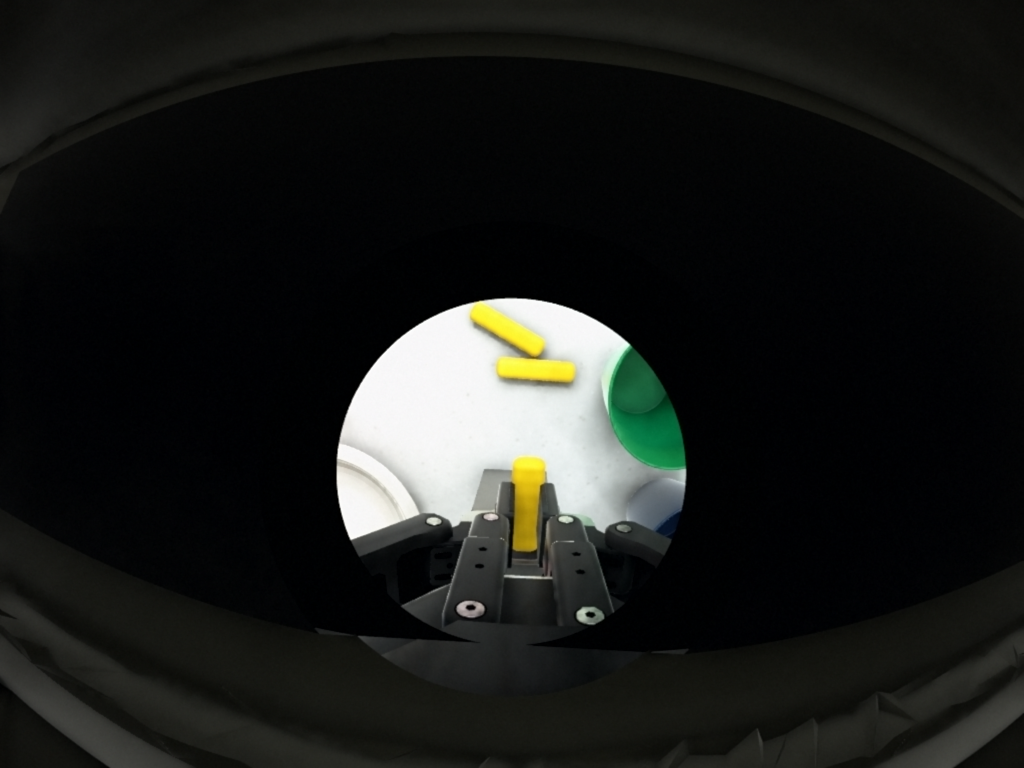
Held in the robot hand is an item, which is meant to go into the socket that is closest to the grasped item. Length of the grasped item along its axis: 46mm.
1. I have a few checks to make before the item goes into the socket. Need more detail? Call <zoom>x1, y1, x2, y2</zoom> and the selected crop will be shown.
<zoom>460, 430, 610, 580</zoom>
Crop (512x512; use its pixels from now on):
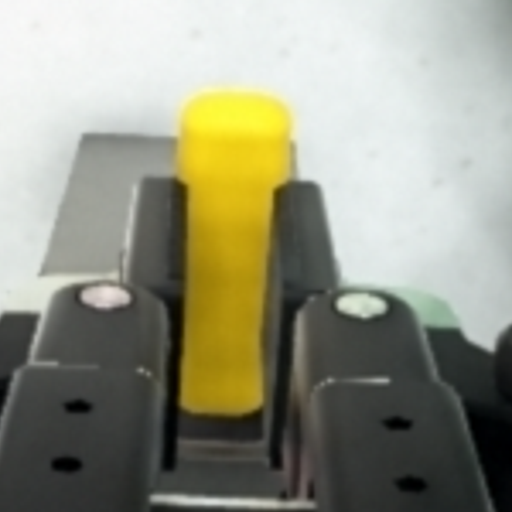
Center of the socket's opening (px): (219, 421)
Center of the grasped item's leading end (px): (216, 403)
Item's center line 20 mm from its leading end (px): (225, 277)
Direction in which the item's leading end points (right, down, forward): [-0.05, 0.96, 0.27]
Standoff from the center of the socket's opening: 3.6 mm
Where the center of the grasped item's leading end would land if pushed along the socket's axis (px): (215, 426)
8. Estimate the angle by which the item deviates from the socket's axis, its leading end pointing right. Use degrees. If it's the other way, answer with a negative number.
-1.1
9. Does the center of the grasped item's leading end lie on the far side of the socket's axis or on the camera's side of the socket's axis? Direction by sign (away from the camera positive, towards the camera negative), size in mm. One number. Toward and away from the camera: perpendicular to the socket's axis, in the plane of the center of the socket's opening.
-1.6
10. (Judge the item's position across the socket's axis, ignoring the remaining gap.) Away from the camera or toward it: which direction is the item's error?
Toward the camera.
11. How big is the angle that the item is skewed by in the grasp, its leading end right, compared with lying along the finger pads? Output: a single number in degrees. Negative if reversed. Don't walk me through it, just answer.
-0.1
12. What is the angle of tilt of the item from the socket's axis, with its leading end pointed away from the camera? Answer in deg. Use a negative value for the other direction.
+8.1
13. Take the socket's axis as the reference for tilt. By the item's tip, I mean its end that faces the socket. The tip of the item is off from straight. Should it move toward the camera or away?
toward
